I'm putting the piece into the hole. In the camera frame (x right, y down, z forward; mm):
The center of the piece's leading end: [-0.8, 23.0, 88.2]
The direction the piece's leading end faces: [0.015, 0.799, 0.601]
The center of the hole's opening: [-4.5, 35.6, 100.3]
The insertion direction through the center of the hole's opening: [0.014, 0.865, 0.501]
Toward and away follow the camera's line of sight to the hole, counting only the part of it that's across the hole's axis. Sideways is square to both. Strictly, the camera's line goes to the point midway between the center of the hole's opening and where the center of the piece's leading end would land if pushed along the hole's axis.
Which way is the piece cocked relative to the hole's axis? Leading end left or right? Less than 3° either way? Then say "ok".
ok
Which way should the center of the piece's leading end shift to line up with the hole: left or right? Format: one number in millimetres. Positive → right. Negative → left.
-4
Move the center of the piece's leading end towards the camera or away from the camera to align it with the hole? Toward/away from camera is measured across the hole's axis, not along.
away
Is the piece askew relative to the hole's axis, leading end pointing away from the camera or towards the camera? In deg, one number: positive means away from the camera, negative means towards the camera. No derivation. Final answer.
6.9
